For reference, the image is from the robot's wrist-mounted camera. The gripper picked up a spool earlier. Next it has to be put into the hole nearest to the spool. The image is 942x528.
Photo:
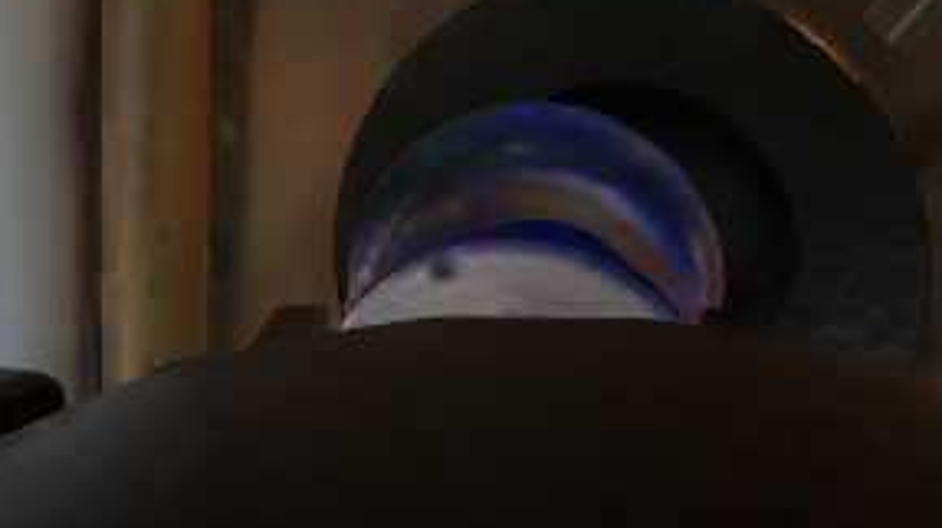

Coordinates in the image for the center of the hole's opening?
[611, 268]
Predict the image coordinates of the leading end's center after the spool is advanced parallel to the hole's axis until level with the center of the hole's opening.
[553, 266]
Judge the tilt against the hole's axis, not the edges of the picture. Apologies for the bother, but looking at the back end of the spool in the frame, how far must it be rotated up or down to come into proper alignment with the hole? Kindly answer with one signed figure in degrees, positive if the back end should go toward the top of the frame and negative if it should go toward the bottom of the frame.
+6°
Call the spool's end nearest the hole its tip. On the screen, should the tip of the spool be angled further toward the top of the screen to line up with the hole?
No
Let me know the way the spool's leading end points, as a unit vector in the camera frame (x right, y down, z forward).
[0.07, -0.26, 0.96]
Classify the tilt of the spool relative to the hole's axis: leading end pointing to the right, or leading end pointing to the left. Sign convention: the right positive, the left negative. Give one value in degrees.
-13
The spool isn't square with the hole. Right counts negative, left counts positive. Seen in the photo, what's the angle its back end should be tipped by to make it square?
13°
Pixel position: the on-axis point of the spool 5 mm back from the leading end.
[527, 306]
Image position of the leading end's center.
[527, 293]
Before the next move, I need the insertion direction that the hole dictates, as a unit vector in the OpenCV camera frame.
[0.30, -0.15, 0.94]
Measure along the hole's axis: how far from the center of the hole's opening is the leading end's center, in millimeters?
18.2 mm
